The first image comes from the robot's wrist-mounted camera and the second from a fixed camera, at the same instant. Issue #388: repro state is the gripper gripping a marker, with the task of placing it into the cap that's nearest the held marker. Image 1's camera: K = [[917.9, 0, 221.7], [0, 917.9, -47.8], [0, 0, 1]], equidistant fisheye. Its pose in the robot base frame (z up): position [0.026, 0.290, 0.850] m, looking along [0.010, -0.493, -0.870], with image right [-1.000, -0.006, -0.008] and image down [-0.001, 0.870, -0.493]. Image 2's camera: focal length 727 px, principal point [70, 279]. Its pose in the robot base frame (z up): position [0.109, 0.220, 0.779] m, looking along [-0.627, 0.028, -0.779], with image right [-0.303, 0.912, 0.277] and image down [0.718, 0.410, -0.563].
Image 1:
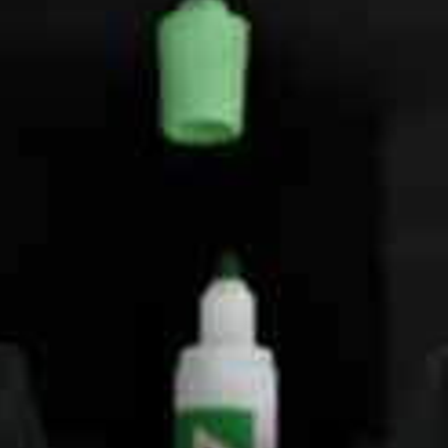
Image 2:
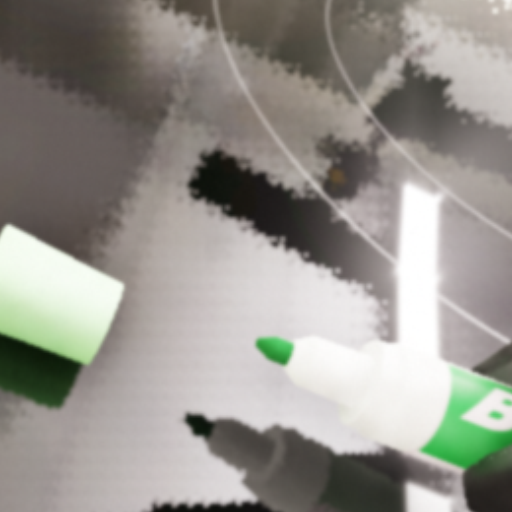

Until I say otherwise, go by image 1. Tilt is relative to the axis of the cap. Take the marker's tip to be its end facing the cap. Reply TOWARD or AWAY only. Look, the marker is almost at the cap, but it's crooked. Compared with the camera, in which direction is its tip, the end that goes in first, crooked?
AWAY

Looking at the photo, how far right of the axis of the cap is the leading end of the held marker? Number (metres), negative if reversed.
0.005

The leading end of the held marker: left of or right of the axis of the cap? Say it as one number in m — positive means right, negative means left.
0.005

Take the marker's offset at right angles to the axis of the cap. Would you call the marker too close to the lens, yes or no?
Yes

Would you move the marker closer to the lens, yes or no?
No

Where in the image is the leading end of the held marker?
[228, 251]

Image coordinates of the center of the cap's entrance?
[201, 132]

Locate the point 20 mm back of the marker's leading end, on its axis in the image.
[226, 357]

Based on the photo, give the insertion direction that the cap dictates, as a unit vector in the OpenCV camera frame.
[0.01, -0.87, 0.49]

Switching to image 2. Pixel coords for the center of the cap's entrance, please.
[105, 324]

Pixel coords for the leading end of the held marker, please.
[256, 341]

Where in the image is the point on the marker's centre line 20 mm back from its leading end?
[364, 383]

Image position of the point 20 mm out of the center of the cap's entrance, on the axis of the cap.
[207, 370]

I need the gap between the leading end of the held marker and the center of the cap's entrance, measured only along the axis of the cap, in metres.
0.025 m

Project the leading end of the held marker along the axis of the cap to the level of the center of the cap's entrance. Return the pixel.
[124, 282]

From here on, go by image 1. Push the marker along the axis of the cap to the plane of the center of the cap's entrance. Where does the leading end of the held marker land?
[228, 121]
